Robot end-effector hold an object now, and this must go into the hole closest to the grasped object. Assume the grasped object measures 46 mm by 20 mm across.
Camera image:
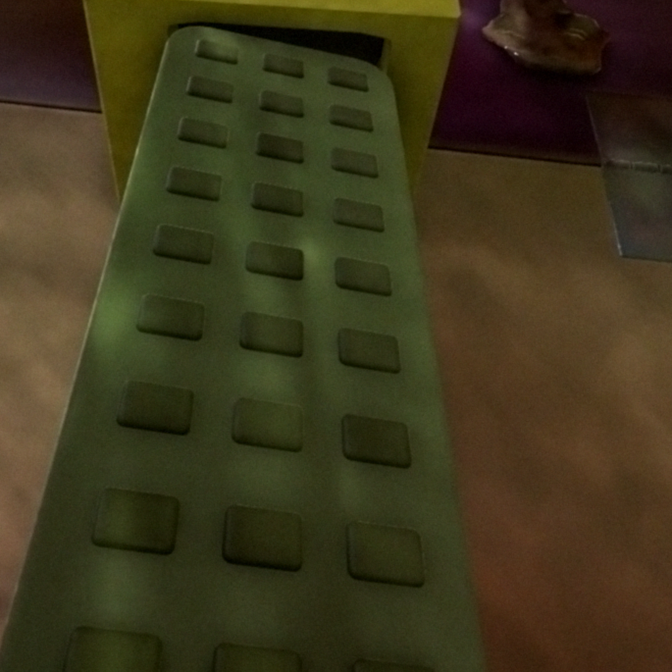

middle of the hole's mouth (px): (277, 66)
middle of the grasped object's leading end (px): (274, 76)
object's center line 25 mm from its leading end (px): (270, 148)
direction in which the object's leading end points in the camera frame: [0.03, -0.63, 0.77]
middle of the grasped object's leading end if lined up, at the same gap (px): (277, 75)
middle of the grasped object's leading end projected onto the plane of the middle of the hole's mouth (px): (275, 67)
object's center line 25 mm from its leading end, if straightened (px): (266, 161)
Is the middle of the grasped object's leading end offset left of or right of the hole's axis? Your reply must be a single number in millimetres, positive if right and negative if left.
-0.4
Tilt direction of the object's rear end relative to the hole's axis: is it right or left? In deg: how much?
1.2° right
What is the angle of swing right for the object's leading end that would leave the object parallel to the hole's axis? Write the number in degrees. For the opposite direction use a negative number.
1.2
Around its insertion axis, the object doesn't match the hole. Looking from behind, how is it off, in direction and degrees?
Clockwise by 10.3°
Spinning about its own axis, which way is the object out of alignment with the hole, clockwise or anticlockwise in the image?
It's out clockwise.
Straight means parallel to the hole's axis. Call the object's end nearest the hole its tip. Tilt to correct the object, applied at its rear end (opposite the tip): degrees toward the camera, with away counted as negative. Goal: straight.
-7.5°
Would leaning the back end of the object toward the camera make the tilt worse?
Yes
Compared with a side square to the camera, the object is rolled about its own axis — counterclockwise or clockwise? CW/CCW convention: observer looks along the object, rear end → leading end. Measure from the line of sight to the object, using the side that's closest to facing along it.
clockwise
